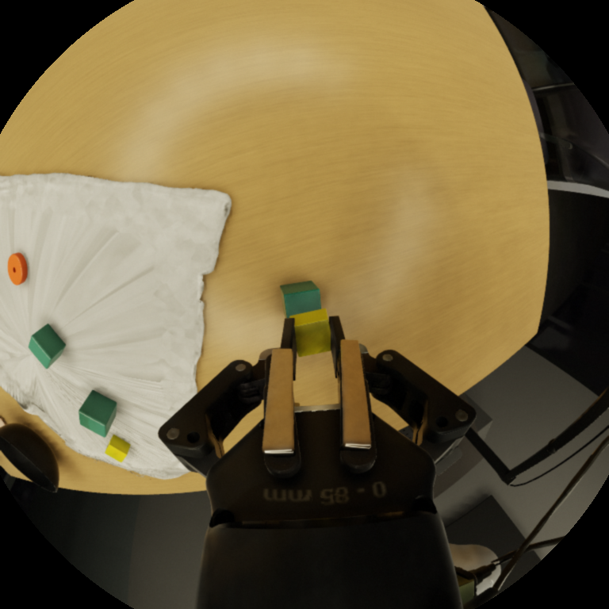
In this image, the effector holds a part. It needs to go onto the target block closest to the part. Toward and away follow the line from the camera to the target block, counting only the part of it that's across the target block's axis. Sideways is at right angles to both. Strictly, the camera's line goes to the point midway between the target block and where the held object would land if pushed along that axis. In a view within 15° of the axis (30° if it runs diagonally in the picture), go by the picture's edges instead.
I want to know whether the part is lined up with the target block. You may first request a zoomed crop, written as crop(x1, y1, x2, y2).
crop(250, 260, 350, 360)
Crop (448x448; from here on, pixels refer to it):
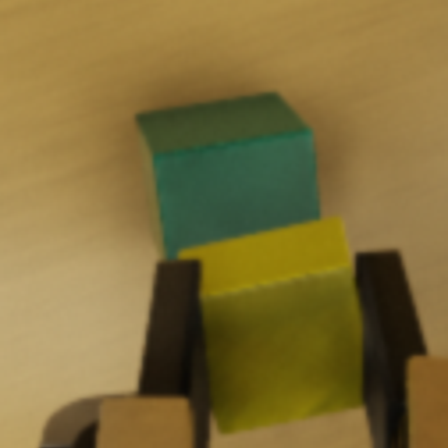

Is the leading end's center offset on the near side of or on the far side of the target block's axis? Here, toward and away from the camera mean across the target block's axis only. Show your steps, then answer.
Leading end at [277, 300], target block at [241, 213]
Gap along the axis ≈ 26.8 mm
Pushed straight on, it lands at [242, 236]
Its miss has a component of 20.1 px to the far side
Scale that way ≈ 5.03 px/mm
Offset = 20.1 / 5.03 = 4.0 mm
Answer: far side

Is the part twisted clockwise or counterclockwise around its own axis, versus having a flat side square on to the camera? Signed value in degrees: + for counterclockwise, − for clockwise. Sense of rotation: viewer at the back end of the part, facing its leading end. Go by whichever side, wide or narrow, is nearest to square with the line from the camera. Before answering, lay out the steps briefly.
Across its leading end, its midline runs from [199, 316] to [356, 283]
Square to the camera, that would run from [197, 307] to [357, 292]
So it's rolled about 8° counterclockwise
Answer: 8

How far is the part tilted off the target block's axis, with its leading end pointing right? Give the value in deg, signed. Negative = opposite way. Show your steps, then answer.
Leading end at [277, 300]
10 mm back along its center line: [280, 336]
If it were straight, that would be at [293, 328]
The difference has a component of 14.6 px left
At about 6.63 px/mm, that's 14.6 / 6.63 = 2.2 mm
Its back end leans asin(2.2 / 10) = 13° that way, so its leading end points right
Answer: 13

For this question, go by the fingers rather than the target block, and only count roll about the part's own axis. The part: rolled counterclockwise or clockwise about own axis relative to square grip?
counterclockwise

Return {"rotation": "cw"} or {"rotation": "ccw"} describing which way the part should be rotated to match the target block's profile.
{"rotation": "cw"}

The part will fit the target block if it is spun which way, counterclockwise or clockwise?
clockwise

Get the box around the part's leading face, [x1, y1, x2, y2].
[177, 213, 370, 379]

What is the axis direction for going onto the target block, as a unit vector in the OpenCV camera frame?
[-0.21, -0.35, 0.91]

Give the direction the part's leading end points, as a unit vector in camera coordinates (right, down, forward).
[-0.03, -0.47, 0.88]
